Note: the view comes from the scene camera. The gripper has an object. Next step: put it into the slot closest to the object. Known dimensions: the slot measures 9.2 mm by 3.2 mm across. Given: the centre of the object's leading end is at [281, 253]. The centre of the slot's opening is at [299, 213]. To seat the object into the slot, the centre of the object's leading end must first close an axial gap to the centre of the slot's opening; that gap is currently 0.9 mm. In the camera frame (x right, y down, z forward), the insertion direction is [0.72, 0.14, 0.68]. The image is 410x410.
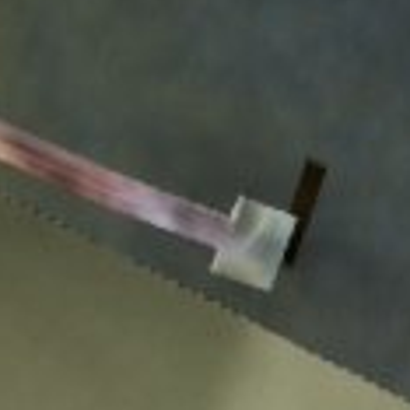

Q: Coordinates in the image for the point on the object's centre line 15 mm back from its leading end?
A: [148, 201]
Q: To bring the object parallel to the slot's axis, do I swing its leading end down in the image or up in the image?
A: Up
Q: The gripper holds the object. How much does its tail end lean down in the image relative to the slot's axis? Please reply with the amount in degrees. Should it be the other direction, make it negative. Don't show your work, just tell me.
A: -3.2
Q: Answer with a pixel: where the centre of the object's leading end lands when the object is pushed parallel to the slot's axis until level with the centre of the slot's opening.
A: [288, 256]
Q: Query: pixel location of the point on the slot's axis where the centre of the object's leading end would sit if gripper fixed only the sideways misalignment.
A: [292, 211]
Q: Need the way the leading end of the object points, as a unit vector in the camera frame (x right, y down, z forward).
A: [0.69, 0.19, 0.69]
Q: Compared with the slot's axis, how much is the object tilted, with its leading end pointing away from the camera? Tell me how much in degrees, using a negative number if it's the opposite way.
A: 0.2
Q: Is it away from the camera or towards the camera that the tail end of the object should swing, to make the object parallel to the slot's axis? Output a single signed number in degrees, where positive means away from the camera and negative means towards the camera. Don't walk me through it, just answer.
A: 0.2
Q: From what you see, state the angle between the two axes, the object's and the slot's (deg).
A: 3.3
